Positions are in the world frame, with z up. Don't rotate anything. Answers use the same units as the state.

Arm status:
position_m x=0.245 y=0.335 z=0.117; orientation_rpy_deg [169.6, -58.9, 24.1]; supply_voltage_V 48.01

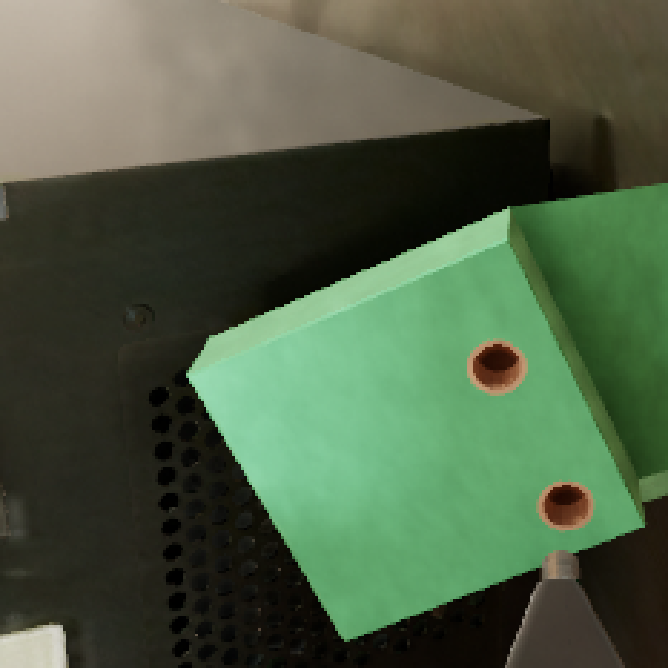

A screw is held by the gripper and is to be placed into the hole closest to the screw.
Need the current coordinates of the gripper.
x=0.245 y=0.335 z=0.117
